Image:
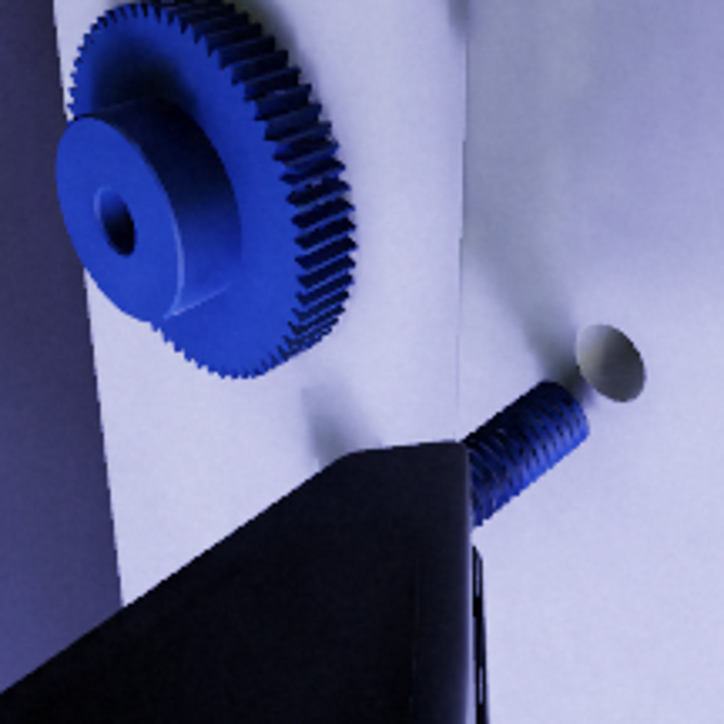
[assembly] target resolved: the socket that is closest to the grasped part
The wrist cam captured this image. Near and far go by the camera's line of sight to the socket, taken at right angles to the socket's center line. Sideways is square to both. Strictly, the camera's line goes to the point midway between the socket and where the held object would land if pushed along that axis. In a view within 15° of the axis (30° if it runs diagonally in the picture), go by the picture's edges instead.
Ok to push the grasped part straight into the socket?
Not yet. Tilt the grasped part's tail end 12° towards the camera, pivoting on its leading end. Shift the grasped part 0.8 mm up in the image and 7.6 mm towards the camera. Then push it straight in.
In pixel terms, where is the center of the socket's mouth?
x=609, y=363
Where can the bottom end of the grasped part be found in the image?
x=562, y=410
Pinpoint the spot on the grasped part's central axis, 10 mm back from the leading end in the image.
x=496, y=463
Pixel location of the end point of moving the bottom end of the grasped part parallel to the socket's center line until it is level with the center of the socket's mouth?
x=577, y=399
